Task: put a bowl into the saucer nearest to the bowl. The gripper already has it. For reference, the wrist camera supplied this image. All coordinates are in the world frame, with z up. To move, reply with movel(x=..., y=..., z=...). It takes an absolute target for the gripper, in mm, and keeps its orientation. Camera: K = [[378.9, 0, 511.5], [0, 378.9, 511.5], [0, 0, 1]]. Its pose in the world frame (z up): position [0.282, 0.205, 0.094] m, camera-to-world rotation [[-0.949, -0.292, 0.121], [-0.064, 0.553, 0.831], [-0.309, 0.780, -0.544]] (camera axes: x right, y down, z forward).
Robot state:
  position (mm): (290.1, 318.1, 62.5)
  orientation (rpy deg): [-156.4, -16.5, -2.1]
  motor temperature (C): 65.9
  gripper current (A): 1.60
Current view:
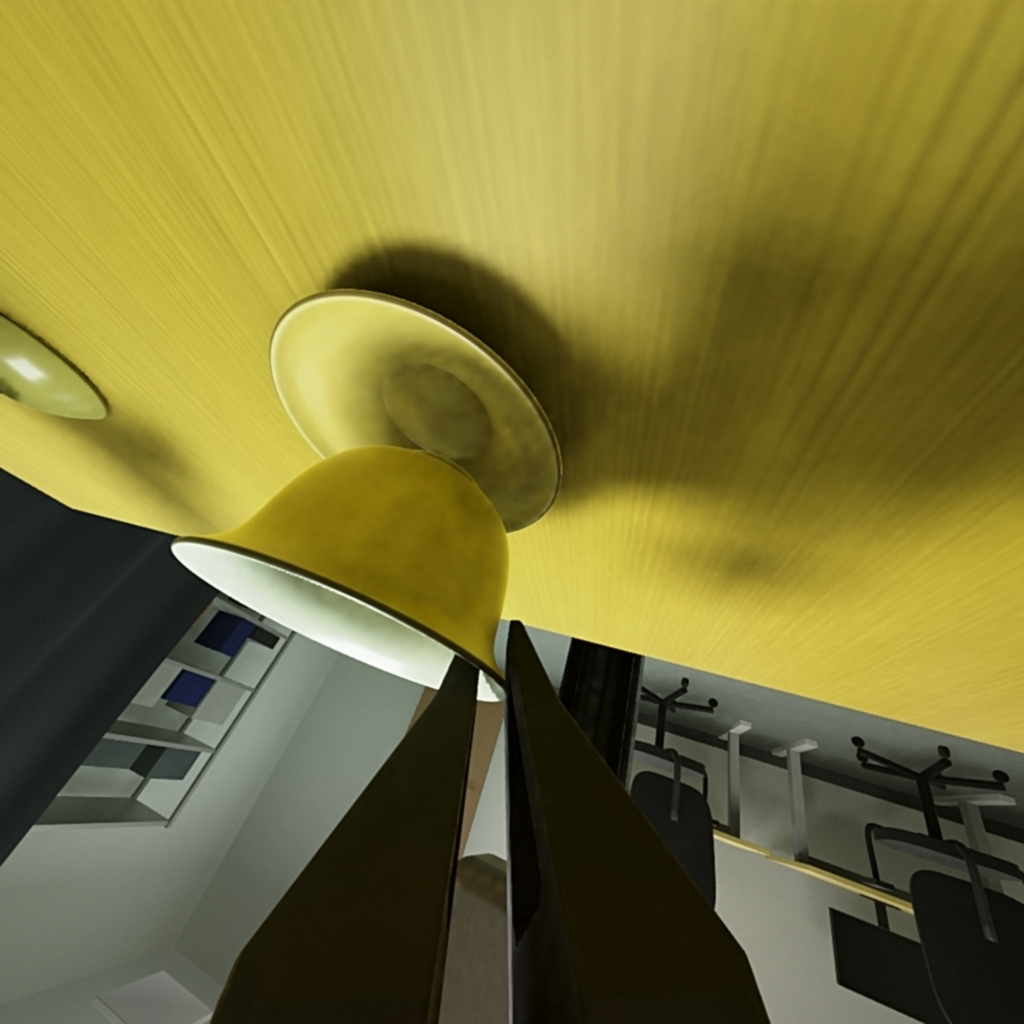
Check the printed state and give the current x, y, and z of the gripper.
(290.1, 318.1, 62.5)
